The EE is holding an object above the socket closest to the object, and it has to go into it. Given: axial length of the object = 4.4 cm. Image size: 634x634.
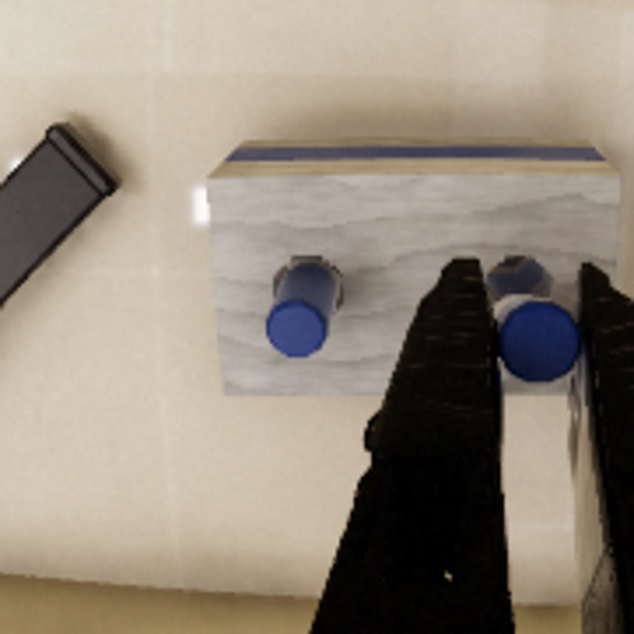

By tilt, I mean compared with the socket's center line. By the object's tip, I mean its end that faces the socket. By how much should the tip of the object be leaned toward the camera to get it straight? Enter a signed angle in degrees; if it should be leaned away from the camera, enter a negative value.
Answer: 19°
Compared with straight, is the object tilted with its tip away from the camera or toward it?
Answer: It's tilted with its tip away from the camera.
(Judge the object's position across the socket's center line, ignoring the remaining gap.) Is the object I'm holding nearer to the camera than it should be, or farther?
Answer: It's farther than it should be.
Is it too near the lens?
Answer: No
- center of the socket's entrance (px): [518, 289]
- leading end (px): [517, 324]
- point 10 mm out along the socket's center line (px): [525, 312]
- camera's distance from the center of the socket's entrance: 14.6 cm
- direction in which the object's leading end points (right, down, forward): [0.00, -0.09, 1.00]
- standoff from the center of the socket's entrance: 7 mm
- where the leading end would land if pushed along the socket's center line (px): [513, 308]
